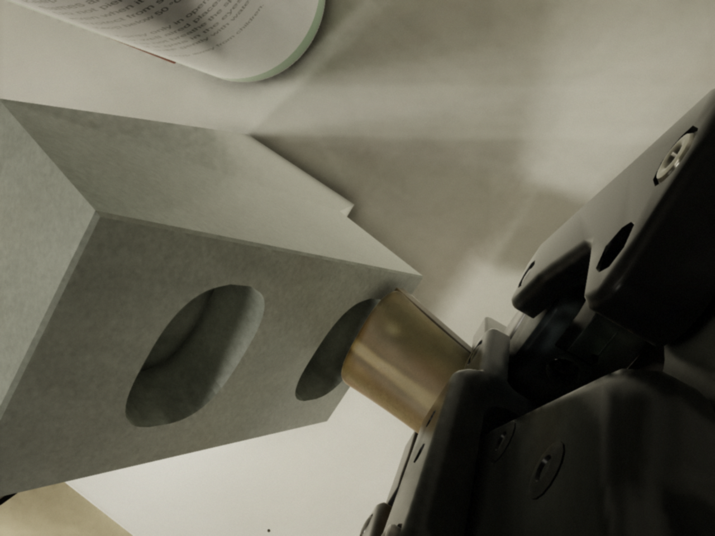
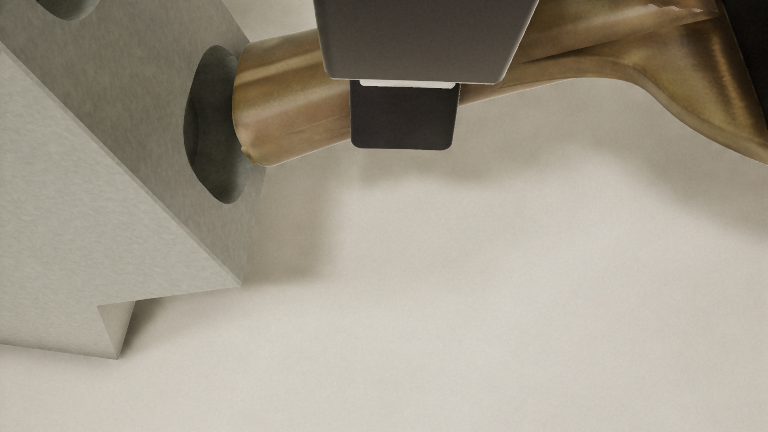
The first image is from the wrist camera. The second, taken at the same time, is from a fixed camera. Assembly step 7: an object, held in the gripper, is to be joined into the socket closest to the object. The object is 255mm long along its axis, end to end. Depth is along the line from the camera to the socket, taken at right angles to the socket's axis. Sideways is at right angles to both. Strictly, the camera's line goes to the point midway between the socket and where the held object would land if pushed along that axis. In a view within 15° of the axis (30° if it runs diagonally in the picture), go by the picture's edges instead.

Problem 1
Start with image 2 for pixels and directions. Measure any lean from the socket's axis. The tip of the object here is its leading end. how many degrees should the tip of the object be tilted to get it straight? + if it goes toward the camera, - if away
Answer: -3°
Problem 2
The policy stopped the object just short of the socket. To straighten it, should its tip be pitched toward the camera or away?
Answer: Its tip should be pitched away from the camera.
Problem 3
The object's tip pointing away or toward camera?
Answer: toward
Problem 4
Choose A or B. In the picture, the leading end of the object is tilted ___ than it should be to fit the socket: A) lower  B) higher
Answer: A
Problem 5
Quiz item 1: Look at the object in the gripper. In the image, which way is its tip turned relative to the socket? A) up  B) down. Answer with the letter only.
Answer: B
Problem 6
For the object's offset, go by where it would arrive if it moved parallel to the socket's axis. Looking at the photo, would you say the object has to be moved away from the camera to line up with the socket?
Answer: No
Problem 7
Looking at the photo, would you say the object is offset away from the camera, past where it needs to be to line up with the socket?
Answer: Yes
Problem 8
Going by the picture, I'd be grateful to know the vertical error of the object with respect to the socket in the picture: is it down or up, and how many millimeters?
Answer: Up, 2.5 mm
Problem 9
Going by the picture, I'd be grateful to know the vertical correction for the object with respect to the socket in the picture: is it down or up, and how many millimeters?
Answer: Down, 2.5 mm
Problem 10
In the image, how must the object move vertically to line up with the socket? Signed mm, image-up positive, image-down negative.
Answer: -2.5 mm
